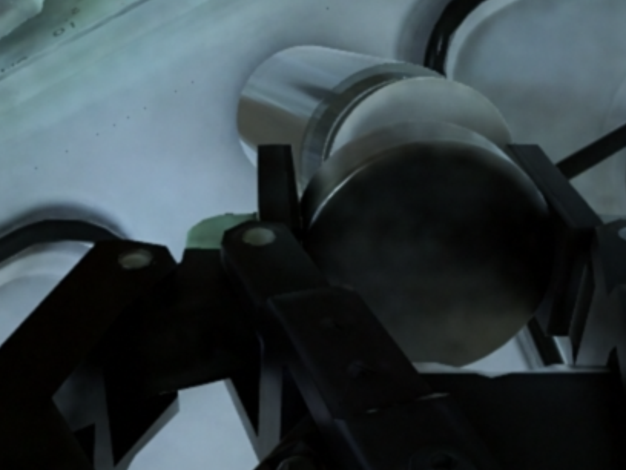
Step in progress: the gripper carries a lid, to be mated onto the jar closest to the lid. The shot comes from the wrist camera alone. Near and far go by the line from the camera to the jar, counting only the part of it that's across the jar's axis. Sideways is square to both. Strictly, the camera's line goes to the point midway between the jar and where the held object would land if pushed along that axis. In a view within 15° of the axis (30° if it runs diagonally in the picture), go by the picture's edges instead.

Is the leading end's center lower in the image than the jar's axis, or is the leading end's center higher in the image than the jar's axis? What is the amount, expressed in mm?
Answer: lower, 10.7 mm
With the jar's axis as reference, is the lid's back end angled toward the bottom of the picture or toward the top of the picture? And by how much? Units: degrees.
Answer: down, 11 deg
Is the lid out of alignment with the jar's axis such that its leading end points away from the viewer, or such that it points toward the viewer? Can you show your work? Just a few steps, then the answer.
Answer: Leading end at (410, 233)
10 mm back along its center line: (422, 256)
If it were straight, that would be at (433, 249)
The difference has a component of 4.6 px toward the viewer
At about 5.19 px/mm, that's 4.6 / 5.19 = 0.9 mm
Its back end leans asin(0.9 / 10) = 5° that way, so its leading end points away from the viewer
=> away
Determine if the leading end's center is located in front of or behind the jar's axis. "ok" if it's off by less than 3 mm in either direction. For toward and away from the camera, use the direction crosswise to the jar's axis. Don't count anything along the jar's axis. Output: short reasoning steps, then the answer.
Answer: Leading end at (410, 233), jar at (428, 178)
Gap along the axis ≈ 13.9 mm
Pushed straight on, it lands at (383, 215)
Its miss has a component of 18.8 px toward the viewer
Scale that way ≈ 4.56 px/mm
Offset = 18.8 / 4.56 = 4.1 mm
=> in front
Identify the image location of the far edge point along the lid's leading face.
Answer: (503, 290)
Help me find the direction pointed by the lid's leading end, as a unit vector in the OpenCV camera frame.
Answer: [-0.01, -0.36, 0.93]
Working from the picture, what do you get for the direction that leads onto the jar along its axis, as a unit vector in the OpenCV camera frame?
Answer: [-0.19, -0.24, 0.95]
